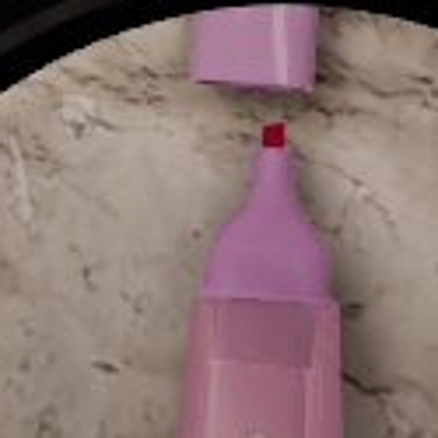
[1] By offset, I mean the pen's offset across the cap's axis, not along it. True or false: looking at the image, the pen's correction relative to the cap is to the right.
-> False

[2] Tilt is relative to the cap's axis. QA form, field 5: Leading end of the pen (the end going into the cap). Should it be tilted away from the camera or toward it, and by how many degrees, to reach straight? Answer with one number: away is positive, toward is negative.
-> -17.1°

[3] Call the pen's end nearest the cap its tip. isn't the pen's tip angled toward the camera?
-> no
